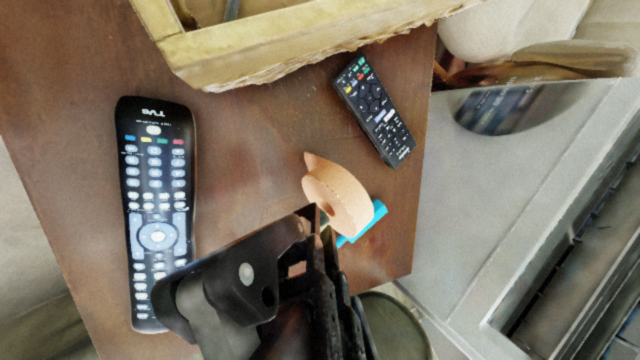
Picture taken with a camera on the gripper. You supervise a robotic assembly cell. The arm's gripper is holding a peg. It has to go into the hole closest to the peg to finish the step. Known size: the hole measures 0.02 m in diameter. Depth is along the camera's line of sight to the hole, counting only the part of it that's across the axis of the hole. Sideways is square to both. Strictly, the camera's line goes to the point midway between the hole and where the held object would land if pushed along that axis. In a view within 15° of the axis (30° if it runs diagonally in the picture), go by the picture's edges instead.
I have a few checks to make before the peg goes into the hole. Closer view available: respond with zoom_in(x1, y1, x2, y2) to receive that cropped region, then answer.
zoom_in(290, 160, 390, 260)
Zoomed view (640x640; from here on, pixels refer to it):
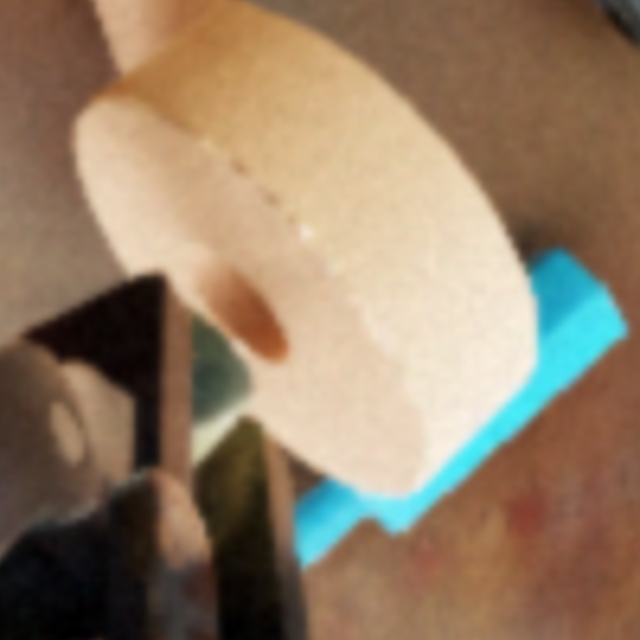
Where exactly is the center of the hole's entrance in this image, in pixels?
[234, 303]
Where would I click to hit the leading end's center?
[199, 346]
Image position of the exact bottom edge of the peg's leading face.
[254, 398]
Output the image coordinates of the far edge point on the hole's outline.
[217, 319]
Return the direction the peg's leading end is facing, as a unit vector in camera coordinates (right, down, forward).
[0.64, -0.62, 0.45]
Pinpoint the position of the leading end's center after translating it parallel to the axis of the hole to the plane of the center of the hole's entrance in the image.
[255, 297]
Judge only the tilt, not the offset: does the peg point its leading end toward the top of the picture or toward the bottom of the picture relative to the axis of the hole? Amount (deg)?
6° up
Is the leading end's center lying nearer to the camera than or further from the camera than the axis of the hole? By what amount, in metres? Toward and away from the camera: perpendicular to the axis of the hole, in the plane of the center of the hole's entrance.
Can't tell exactly from this view: probably between 0.016 m nearer and 0.004 m nearer. A closer look or another angle would help.
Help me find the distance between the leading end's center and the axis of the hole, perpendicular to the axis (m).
0.008
